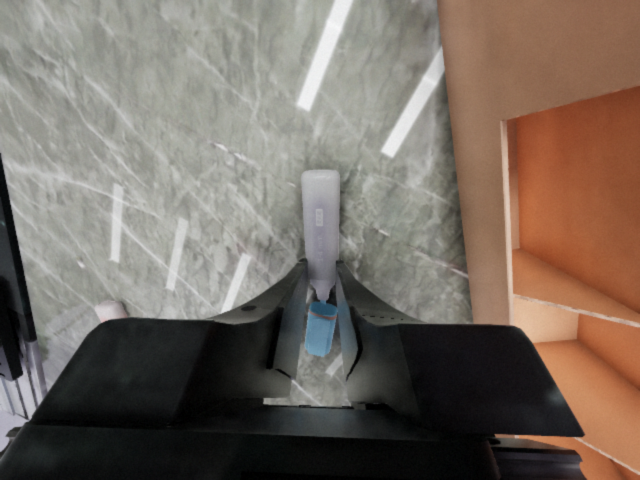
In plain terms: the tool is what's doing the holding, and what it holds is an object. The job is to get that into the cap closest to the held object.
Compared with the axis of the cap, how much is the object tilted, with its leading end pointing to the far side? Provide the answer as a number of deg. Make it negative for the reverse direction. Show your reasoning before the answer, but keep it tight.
Leading end at [324, 303]
50 mm back along its center line: [323, 247]
If it were straight, that would be at [333, 247]
The difference has a component of 1.5 px to the near side
At about 0.58 px/mm, that's 1.5 / 0.58 = 2.6 mm
Its rear end leans asin(2.6 / 50) = 3° that way, so its leading end points to the far side
Answer: 3

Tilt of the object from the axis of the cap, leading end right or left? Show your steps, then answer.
Leading end at [324, 303]
50 mm back along its center line: [323, 247]
If it were straight, that would be at [333, 247]
The difference has a component of 9.6 px left
At about 1.43 px/mm, that's 9.6 / 1.43 = 6.7 mm
Its rear end leans asin(6.7 / 50) = 8° that way, so its leading end points right
Answer: Right
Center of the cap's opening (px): [323, 308]
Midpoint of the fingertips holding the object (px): [321, 253]
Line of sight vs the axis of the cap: 49°
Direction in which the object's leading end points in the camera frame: [0.02, 0.91, 0.41]
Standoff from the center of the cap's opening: 5.1 mm
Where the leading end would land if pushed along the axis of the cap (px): [323, 308]
